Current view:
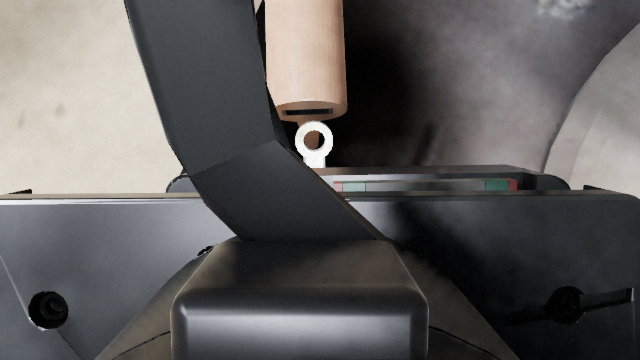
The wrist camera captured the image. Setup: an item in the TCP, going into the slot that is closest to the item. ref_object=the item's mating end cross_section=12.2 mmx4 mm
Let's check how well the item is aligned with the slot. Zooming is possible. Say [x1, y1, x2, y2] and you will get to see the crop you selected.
[260, 70, 360, 170]
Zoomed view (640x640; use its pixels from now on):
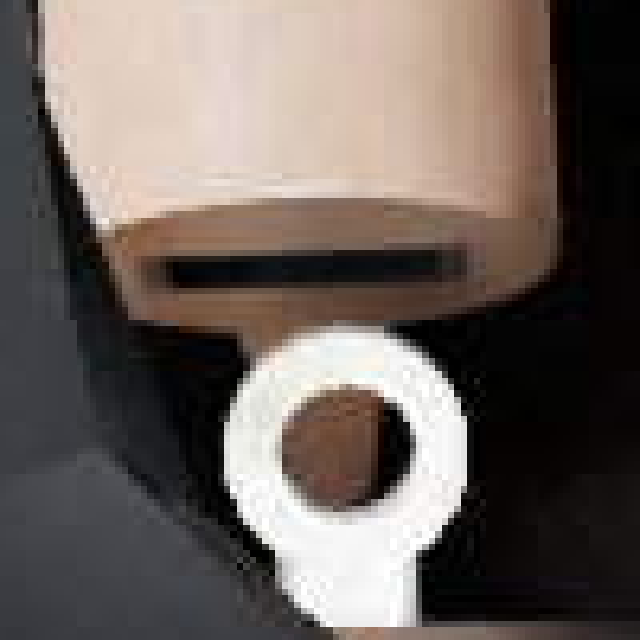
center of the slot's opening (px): (304, 269)
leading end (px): (344, 327)
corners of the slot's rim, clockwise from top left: (160, 259), (445, 248), (444, 279), (168, 290)
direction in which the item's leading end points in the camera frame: [-0.02, -0.97, -0.24]
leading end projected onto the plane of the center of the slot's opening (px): (343, 295)
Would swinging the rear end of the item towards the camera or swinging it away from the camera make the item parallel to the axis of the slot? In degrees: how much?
21 deg towards
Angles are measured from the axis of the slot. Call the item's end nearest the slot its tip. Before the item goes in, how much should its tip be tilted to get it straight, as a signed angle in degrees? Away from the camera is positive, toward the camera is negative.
+21°
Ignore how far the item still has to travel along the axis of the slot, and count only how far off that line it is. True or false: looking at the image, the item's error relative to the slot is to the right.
True
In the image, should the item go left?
Yes
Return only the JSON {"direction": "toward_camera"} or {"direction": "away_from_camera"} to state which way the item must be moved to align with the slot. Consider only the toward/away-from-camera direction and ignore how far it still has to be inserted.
{"direction": "toward_camera"}
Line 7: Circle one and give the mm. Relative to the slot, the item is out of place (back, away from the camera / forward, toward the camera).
Back, away from the camera, 5.2 mm
